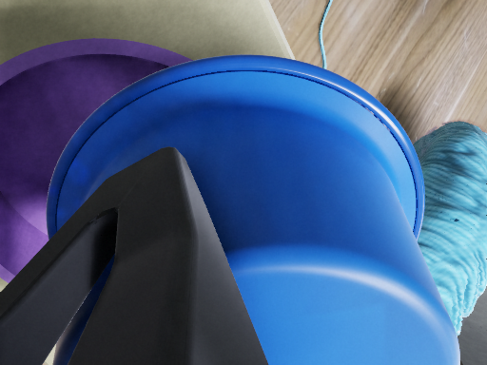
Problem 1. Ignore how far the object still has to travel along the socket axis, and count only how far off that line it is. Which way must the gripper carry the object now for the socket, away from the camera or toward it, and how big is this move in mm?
Away from the camera, 15 mm.
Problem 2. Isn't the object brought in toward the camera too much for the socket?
Yes
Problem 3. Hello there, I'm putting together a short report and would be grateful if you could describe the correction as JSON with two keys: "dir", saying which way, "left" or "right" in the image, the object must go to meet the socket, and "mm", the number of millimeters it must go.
{"dir": "left", "mm": 30}
